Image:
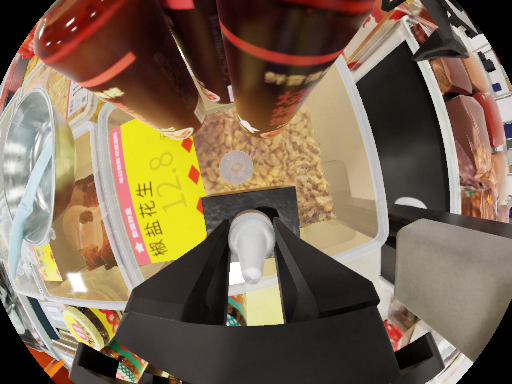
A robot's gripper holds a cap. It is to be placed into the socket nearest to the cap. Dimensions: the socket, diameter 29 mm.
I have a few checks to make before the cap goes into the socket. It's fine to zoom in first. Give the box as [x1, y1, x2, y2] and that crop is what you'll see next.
[190, 150, 320, 280]
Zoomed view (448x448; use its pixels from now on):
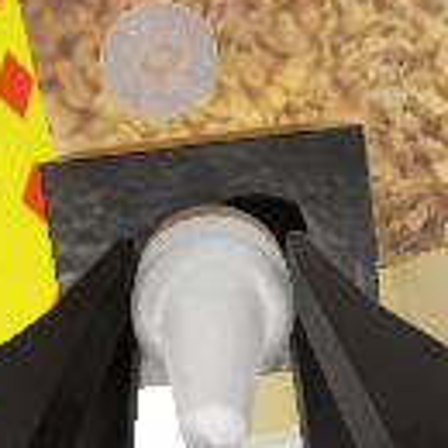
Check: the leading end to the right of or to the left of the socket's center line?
Left
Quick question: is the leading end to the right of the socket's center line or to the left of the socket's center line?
Left
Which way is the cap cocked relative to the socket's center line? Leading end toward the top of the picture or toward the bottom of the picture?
Up
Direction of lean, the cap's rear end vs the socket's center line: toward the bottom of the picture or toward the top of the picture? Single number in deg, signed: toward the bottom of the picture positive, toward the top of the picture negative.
+4
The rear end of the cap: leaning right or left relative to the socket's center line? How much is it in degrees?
0°
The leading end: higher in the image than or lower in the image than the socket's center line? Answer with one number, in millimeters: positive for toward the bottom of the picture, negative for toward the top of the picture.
+0.7
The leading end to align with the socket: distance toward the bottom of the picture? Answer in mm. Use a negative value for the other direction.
-0.7
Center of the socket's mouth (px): (256, 267)
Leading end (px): (212, 275)
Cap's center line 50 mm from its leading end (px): (216, 406)
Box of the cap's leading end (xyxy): [138, 204, 285, 342]
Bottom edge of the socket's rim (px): (255, 337)
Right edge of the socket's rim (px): (329, 265)
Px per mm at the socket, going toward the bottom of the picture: 4.9
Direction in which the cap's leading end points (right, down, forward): [-0.03, -0.12, 0.99]
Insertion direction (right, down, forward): [-0.04, -0.05, 1.00]
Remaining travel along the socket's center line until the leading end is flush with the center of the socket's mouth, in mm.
Unclear when looking along the axis: probably 0 to 12 mm. A look from the side would help.
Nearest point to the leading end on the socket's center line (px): (257, 271)
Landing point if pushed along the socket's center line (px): (211, 271)
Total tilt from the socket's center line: 4°
